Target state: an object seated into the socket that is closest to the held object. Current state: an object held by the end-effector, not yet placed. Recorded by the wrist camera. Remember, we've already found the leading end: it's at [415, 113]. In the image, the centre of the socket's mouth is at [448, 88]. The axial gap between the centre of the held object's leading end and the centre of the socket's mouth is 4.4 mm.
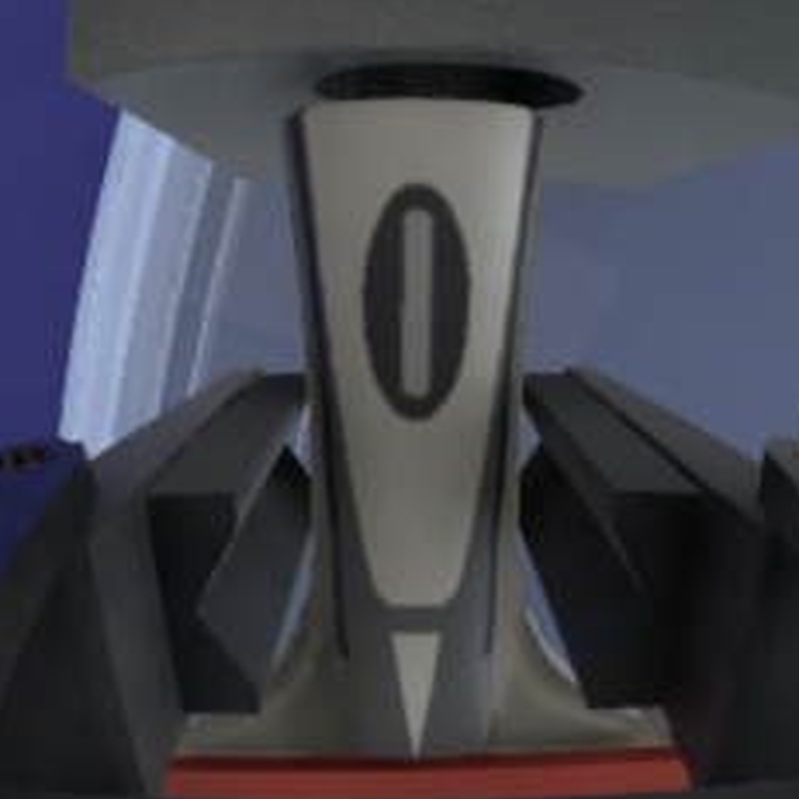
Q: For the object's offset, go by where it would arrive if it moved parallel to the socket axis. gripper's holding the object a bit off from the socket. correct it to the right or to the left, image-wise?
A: to the right
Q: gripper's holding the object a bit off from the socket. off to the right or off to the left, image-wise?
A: to the left
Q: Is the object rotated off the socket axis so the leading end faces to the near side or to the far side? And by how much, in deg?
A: 3° to the near side
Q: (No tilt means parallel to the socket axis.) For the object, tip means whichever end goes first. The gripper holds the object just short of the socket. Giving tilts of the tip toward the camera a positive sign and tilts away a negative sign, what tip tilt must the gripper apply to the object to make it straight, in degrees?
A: -3°
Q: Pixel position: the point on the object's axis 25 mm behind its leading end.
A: [414, 293]
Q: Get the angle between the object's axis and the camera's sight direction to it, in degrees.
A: 80
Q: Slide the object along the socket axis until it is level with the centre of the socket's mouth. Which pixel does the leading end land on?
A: [416, 83]
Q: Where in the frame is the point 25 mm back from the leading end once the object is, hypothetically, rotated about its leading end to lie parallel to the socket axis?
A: [413, 294]
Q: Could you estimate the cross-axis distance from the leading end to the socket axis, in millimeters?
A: 4.9
